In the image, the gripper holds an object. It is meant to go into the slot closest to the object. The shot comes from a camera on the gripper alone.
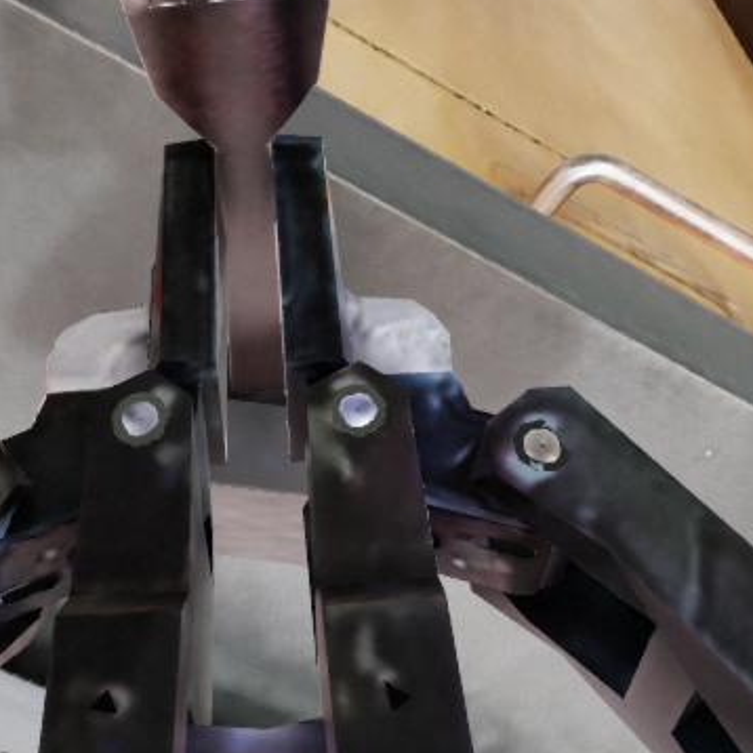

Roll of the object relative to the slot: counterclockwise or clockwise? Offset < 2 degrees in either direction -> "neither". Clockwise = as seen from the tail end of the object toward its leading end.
Counterclockwise
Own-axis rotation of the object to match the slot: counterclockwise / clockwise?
Clockwise
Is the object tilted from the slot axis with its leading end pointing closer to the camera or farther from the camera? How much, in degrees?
Farther, 7 degrees
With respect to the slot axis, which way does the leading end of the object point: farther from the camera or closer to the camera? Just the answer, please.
Farther
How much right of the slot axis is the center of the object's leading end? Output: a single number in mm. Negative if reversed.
2
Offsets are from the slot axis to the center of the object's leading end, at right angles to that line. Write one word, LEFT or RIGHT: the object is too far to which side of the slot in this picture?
RIGHT
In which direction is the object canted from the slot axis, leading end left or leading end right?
Right
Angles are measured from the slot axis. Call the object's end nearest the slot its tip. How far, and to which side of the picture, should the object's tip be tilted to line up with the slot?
3° to the left
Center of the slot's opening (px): (255, 393)
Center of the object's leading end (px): (265, 386)
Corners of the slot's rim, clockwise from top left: (221, 380), (293, 389), (290, 407), (218, 397)
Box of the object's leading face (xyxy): [233, 377, 297, 395]
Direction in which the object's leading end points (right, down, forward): [0.01, 0.51, 0.86]
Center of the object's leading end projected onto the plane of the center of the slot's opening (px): (265, 393)
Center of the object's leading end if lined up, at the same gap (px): (256, 385)
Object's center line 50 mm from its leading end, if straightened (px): (272, 257)
